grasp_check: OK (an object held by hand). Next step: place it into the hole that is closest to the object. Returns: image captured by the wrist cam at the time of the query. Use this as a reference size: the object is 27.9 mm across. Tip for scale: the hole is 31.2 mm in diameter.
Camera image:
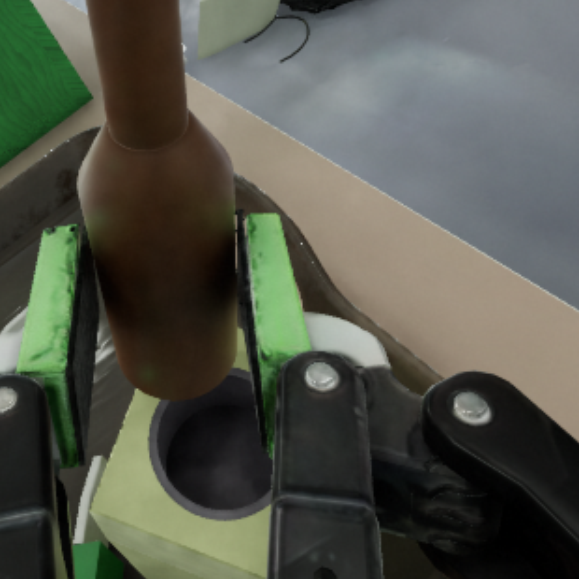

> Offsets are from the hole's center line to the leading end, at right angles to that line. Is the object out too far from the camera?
Yes
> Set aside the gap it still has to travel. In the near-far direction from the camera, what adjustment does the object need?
Move it nearer the camera.
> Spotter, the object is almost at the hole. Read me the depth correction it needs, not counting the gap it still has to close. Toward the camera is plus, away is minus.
+15 mm
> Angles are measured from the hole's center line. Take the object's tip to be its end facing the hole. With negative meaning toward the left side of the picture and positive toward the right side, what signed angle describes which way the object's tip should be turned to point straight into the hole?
+2°
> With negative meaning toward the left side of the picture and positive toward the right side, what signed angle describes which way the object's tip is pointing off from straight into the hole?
-2°
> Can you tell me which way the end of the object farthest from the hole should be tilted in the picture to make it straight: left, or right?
Left
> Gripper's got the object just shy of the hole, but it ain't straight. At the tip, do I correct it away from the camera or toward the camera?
Away
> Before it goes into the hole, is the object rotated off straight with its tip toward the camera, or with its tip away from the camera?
It's rotated with its tip toward the camera.
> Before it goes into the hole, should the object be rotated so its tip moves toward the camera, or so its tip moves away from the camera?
It should be rotated so its tip moves away from the camera.
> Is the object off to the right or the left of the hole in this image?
The left
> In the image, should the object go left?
No
